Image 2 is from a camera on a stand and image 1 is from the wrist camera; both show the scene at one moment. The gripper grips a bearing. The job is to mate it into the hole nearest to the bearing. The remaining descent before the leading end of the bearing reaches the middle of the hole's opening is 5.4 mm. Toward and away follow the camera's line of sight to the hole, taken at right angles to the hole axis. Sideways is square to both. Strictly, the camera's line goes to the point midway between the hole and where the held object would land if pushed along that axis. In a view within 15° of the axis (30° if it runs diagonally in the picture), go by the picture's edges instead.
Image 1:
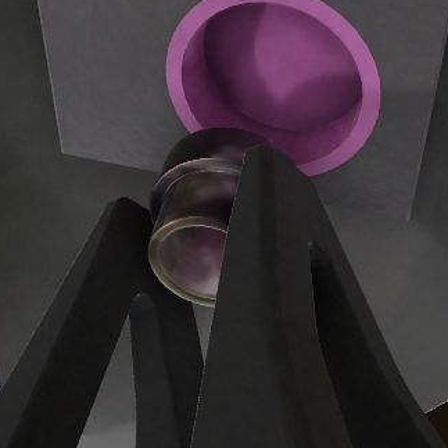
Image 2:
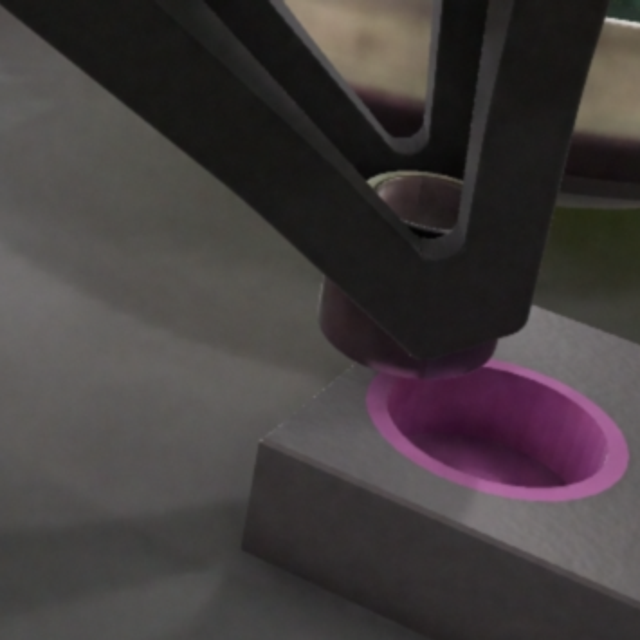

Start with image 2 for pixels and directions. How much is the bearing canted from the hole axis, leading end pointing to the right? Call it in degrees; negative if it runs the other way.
+1

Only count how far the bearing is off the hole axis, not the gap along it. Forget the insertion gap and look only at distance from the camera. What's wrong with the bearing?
Too far from the camera.

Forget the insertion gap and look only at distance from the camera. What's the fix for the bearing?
Move it toward the camera.

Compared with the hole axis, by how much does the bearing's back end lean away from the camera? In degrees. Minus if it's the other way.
-5
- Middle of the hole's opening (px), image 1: [268, 89]
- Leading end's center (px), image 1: [233, 186]
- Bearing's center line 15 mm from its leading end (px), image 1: [213, 246]
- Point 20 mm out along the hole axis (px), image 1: [233, 161]
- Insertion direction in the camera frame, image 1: [0.29, -0.56, 0.78]
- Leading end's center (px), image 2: [406, 330]
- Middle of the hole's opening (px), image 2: [497, 421]
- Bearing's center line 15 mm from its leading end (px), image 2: [427, 230]
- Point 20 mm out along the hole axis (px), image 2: [537, 283]
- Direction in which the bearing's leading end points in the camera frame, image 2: [-0.16, 0.80, 0.58]
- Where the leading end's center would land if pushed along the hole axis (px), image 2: [398, 364]
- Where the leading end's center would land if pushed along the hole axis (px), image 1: [242, 167]

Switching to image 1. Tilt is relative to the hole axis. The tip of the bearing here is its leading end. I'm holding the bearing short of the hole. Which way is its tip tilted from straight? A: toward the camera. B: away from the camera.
B

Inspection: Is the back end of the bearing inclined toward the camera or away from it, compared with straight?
The back end is inclined 2° toward the camera.
